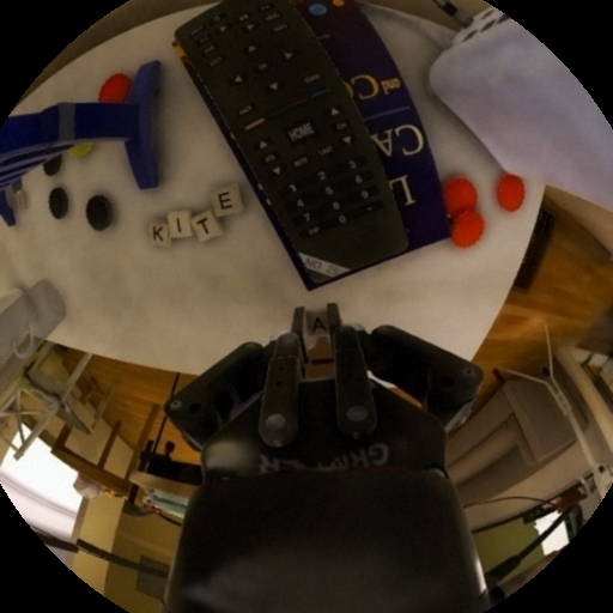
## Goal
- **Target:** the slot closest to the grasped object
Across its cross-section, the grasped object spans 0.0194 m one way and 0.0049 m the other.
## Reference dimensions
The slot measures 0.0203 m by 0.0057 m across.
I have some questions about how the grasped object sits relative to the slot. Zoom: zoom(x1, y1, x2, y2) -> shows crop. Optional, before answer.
zoom(270, 300, 390, 420)
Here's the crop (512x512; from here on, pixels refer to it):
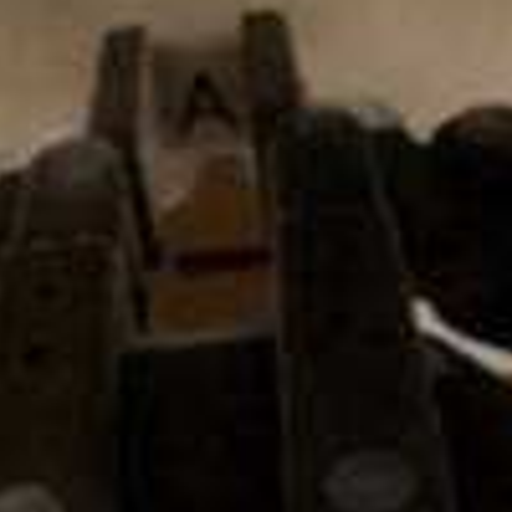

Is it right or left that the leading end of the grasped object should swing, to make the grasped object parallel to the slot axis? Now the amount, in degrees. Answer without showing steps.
0.7° left

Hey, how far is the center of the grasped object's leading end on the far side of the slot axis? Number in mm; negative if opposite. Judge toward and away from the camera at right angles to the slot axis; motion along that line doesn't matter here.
-4.4

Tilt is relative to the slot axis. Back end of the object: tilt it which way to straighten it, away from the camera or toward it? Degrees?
Toward the camera, 7.5°

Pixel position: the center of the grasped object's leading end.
(211, 143)

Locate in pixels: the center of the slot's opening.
(226, 260)

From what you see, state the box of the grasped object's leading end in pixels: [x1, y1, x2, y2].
[154, 129, 269, 157]

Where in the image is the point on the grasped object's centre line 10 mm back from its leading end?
(204, 92)

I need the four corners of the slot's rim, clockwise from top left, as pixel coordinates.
(173, 254), (278, 244), (280, 265), (173, 276)

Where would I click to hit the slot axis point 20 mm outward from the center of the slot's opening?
(216, 185)

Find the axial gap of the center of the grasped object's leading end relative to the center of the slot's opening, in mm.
33.7

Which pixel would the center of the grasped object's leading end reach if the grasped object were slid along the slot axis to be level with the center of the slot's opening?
(229, 277)
